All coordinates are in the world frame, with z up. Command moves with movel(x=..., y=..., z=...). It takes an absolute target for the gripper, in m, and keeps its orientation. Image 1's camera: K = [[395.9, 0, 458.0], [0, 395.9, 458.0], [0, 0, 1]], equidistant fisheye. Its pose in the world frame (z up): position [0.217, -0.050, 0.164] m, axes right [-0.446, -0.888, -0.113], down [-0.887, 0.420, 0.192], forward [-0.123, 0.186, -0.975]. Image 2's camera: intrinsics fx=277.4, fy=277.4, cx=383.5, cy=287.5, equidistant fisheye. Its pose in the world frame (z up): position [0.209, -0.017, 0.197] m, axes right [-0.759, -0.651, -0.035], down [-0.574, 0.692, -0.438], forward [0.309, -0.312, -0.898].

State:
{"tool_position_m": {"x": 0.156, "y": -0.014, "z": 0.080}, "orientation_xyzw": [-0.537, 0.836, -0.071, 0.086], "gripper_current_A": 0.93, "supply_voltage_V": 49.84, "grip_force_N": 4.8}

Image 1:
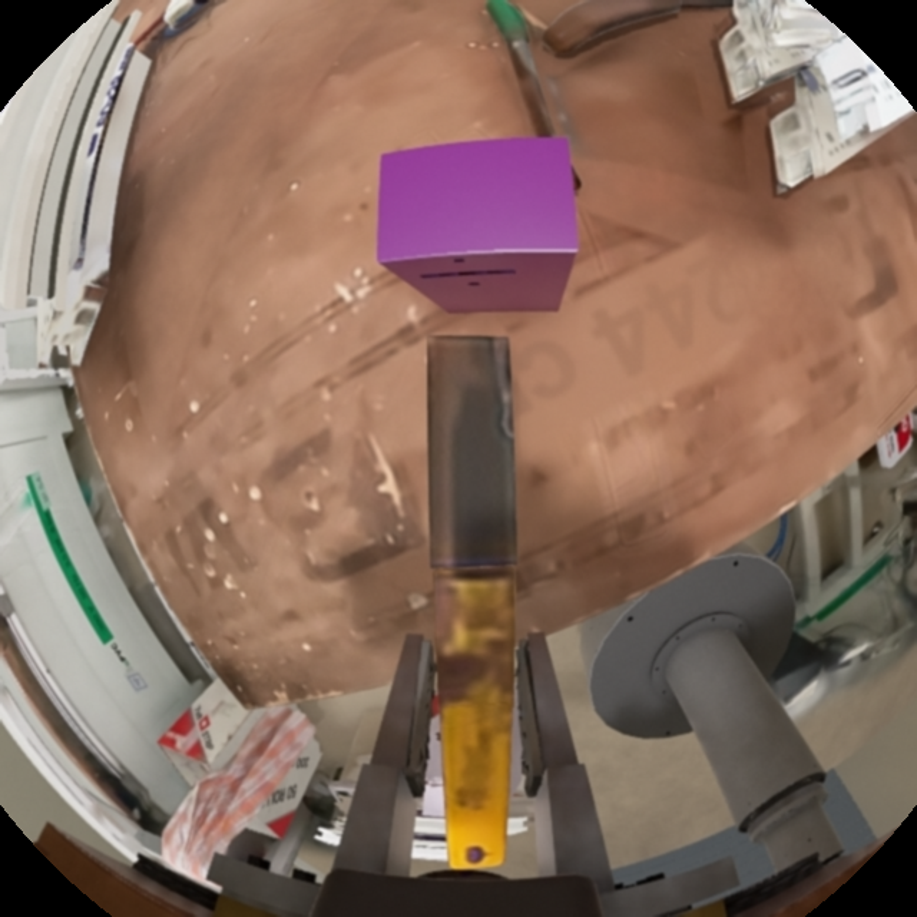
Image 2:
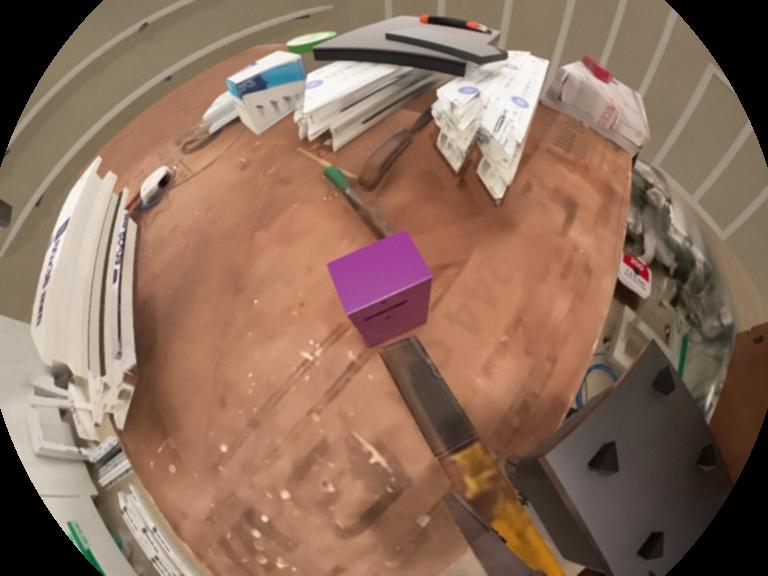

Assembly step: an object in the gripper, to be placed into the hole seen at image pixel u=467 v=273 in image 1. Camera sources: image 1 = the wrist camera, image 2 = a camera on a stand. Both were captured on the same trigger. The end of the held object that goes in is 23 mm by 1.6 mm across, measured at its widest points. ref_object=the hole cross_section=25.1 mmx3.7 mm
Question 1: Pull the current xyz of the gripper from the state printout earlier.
{"x": 0.156, "y": -0.014, "z": 0.080}
